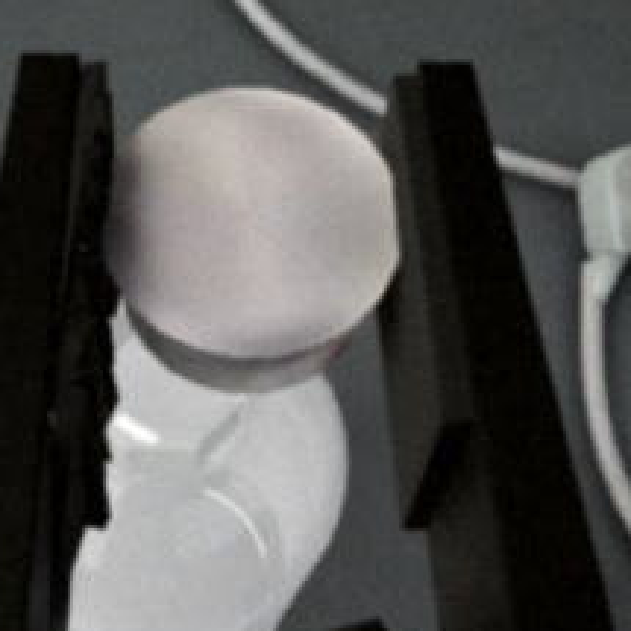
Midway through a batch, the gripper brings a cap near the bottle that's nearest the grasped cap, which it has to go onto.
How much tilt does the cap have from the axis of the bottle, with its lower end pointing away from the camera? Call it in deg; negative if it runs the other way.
-1

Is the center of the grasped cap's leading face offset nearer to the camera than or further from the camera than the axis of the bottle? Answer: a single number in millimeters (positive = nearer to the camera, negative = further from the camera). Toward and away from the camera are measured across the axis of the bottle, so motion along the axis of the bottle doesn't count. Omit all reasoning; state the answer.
-1

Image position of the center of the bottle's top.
(161, 368)

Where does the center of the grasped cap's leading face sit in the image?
(246, 276)

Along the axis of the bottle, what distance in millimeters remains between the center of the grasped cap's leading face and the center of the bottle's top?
32 mm

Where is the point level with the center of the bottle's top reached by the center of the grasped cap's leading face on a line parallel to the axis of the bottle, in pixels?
(236, 361)

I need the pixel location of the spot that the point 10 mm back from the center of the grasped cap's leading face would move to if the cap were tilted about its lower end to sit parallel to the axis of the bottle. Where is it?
(250, 241)

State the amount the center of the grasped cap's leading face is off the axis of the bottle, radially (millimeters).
11
